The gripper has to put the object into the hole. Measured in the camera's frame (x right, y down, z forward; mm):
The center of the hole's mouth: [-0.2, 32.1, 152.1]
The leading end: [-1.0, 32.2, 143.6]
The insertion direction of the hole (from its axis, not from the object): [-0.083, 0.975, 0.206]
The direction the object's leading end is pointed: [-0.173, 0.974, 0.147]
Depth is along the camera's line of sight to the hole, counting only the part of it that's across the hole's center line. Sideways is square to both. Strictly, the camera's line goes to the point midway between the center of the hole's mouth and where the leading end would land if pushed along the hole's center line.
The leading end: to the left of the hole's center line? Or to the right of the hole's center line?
Left

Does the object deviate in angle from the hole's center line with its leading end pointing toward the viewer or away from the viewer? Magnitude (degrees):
3 degrees toward

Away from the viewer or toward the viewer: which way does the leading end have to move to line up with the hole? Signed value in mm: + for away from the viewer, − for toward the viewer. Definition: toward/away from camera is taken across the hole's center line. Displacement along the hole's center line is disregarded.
8.3

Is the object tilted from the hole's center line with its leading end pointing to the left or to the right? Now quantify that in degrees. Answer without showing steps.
5 degrees left
